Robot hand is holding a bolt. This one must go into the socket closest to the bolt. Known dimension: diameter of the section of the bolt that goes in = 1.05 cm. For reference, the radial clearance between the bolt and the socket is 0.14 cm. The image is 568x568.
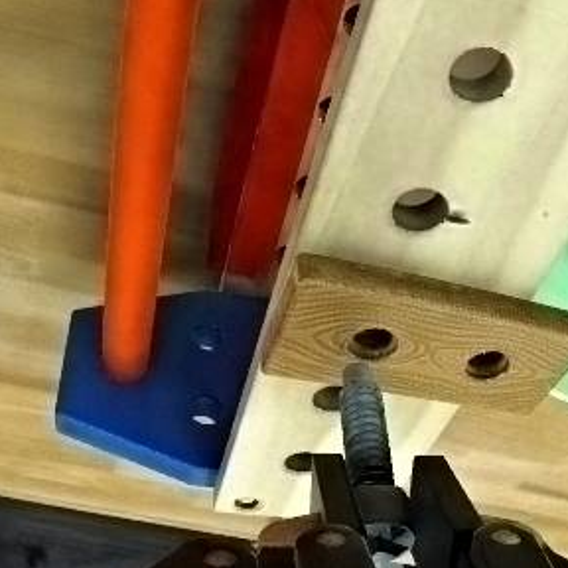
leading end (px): [357, 372]
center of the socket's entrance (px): [372, 345]
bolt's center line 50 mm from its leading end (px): [376, 535]
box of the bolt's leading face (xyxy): [341, 361, 373, 383]
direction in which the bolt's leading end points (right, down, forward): [0.01, -0.80, 0.60]
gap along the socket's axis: 10 mm
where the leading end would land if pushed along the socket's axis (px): [353, 342]
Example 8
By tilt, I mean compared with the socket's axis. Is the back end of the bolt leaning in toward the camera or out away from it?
toward
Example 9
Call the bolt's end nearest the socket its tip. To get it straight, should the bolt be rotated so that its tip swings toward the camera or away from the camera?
Toward the camera
